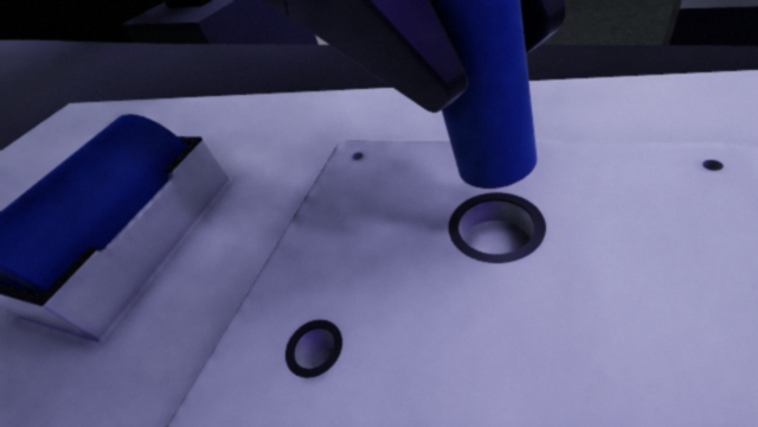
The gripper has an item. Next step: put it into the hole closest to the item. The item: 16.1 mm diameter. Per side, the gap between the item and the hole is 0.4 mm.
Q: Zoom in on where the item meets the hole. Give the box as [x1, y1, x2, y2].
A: [290, 0, 660, 370]
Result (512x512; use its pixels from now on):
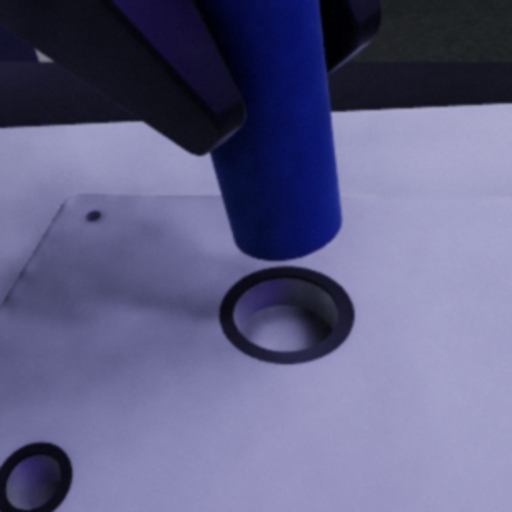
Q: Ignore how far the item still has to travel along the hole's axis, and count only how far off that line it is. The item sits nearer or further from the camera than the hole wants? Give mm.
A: Further, 3.7 mm.
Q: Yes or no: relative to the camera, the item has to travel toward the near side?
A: Yes
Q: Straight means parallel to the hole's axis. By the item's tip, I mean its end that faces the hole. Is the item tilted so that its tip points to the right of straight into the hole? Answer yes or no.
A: yes
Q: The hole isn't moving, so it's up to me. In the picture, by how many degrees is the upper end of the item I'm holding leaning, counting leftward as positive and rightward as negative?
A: 8°
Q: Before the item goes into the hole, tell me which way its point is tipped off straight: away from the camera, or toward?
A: Toward
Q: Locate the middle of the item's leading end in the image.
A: [286, 228]
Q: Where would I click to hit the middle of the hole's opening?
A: [284, 311]
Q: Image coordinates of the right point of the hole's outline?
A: [338, 310]
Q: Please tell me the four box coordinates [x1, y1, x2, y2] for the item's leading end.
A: [234, 197, 342, 263]
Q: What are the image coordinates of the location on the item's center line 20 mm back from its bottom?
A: [263, 109]
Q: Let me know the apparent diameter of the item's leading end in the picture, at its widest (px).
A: 110
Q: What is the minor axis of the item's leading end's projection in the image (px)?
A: 64
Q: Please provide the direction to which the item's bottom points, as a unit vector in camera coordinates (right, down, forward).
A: [0.34, 0.70, 0.62]
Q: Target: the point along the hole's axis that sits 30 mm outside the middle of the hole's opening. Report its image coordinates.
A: [281, 160]
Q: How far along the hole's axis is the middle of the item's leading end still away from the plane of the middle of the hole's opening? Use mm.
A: 15.3 mm
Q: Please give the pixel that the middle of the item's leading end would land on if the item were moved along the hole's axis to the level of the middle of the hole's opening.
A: [287, 295]
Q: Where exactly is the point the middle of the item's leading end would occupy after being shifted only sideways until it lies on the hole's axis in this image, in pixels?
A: [282, 244]
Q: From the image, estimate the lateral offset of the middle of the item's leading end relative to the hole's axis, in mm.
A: 3.7
